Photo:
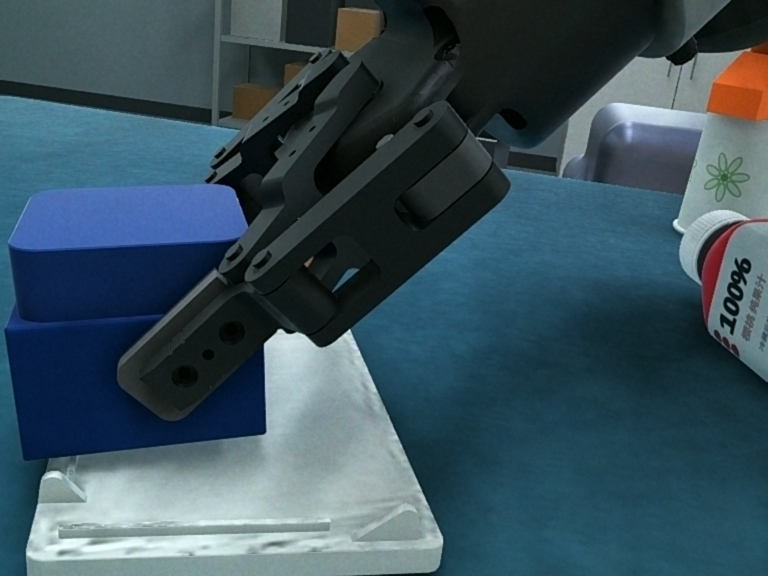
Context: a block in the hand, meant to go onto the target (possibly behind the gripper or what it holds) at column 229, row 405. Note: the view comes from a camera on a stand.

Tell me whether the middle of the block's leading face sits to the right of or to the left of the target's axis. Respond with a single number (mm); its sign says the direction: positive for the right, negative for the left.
-25

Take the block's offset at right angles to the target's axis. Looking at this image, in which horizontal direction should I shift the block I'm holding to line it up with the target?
To the right.

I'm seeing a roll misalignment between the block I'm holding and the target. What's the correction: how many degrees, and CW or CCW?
2° CW

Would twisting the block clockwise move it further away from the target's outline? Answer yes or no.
No

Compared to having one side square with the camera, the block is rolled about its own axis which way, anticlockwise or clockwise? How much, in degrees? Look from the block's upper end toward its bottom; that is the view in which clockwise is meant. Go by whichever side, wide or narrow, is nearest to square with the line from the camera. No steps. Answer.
clockwise, 2°

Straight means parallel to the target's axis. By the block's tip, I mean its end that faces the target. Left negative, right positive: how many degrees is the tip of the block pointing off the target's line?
4°

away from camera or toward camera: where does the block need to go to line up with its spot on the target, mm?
away from camera, 4 mm
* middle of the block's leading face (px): (149, 392)
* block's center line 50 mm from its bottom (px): (136, 236)
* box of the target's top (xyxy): [16, 312, 447, 572]
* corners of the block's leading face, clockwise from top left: (49, 356), (243, 340), (267, 435), (22, 462)
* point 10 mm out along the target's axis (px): (230, 377)
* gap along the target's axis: 7 mm
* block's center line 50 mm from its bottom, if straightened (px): (149, 237)
